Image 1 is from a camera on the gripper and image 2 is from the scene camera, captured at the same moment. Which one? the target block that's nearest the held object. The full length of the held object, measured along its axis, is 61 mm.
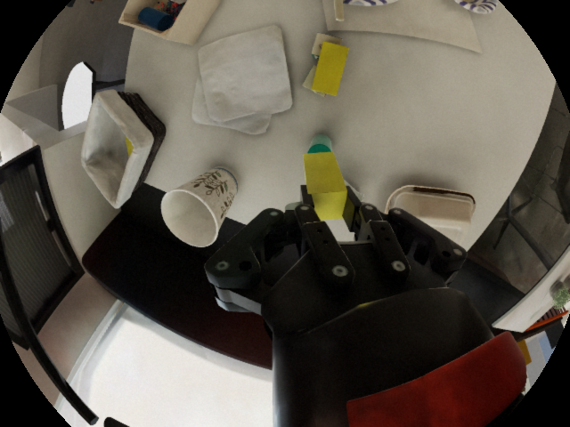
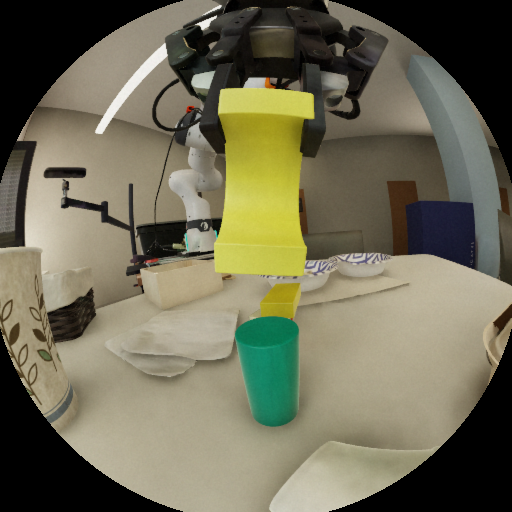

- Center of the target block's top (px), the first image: [319, 156]
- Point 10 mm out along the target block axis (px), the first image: [319, 158]
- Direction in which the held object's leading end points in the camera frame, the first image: [0.01, -0.70, 0.71]
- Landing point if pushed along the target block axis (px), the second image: [266, 329]

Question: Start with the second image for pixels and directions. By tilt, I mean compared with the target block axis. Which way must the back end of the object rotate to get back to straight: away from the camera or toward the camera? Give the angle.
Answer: Away from the camera, 13°
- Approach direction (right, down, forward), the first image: [0.18, -0.54, 0.82]
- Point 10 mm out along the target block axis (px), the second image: [264, 308]
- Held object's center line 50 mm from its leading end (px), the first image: [325, 198]
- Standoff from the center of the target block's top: 30.7 mm
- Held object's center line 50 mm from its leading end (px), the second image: [264, 131]
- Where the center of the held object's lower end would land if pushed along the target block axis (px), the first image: [319, 156]
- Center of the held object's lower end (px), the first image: [318, 165]

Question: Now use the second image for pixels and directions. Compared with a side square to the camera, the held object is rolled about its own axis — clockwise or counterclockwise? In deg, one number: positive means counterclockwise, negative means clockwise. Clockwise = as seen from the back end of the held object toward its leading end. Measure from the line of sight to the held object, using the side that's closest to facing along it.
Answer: +1
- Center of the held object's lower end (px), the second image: [259, 260]
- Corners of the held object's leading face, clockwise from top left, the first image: [302, 153], [333, 151], [333, 176], [305, 178]

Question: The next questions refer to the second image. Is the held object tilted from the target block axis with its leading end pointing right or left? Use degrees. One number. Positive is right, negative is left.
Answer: -8

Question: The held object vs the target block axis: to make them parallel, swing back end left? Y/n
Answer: Yes

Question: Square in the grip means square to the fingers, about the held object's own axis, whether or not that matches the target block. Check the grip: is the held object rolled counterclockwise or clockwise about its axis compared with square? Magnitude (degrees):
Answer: Counterclockwise, 7°
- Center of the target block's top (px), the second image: [266, 329]

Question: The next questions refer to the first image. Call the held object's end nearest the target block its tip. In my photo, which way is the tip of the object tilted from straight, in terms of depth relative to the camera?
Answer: Toward the camera

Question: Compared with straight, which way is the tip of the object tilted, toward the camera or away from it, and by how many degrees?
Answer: Toward the camera, 11°

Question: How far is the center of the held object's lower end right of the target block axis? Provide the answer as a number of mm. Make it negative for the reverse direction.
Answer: +0.1

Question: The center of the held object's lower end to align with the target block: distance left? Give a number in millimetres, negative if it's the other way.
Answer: +0.1
